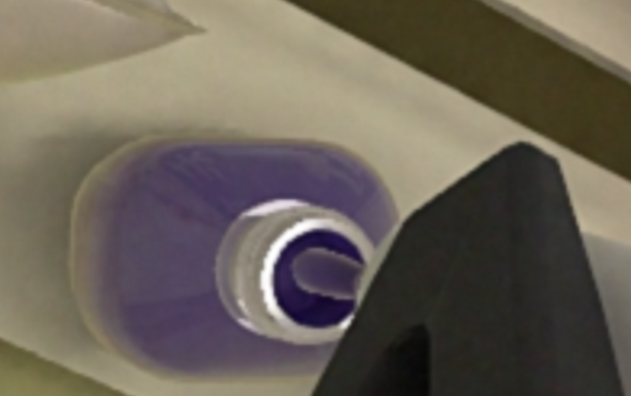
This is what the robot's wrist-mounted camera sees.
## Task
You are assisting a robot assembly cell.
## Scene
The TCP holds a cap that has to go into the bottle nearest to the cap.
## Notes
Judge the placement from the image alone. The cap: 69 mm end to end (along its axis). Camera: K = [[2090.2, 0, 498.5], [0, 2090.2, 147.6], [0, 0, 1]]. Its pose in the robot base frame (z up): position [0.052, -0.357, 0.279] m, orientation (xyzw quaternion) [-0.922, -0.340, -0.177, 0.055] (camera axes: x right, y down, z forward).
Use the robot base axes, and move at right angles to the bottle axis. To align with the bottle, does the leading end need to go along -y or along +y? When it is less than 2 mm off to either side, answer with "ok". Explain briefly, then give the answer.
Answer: Move down in the image ≈ 0.7 mm, along [0.42, -0.91, 0.00]
Move farther from the camera ≈ 2.8 mm, along [0.91, 0.42, 0.00]
y: 0.7 × -0.91 + 2.8 × 0.42 = 0.5 mm
Answer: ok

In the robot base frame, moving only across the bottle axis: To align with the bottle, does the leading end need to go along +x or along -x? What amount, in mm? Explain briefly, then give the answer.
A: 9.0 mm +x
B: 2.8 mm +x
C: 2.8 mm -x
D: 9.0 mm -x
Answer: Move down in the image ≈ 0.7 mm, along [0.42, -0.91, 0.00]
Move farther from the camera ≈ 2.8 mm, along [0.91, 0.42, 0.00]
x: 0.7 × 0.42 + 2.8 × 0.91 = 2.8 mm
Answer: B

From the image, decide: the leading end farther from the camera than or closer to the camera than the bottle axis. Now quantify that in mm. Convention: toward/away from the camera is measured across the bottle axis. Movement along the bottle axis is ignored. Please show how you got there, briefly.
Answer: Leading end at (306, 267), bottle at (320, 278)
Gap along the axis ≈ 4.0 mm
Pushed straight in, it lands at (294, 264)
Its miss has a component of 28.6 px closer to the camera
Scale that way ≈ 10.37 px/mm
Offset = 28.6 / 10.37 = 2.8 mm
Answer: 2.8 mm closer

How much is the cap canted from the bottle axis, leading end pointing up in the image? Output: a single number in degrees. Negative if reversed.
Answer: 0

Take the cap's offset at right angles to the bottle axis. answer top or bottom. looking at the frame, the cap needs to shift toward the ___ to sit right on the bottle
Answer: bottom

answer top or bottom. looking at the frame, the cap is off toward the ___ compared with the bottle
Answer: top

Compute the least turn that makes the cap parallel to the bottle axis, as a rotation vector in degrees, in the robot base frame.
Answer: [3, -8, 0]

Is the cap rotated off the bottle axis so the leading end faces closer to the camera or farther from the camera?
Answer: Closer

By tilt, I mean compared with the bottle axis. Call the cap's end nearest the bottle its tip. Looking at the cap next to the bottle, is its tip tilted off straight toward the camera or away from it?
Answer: Its tip is tilted off toward the camera.

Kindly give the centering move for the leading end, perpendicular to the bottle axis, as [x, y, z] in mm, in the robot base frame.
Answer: [2.8, 0.6, 0.0]

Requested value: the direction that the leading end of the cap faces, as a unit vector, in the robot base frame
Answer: [-0.14, -0.06, -0.99]
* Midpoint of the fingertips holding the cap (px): (594, 229)
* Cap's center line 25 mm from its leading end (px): (436, 304)
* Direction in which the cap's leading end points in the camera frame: [-0.50, -0.07, 0.87]
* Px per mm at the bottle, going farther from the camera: 10.3
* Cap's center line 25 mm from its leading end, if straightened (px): (394, 290)
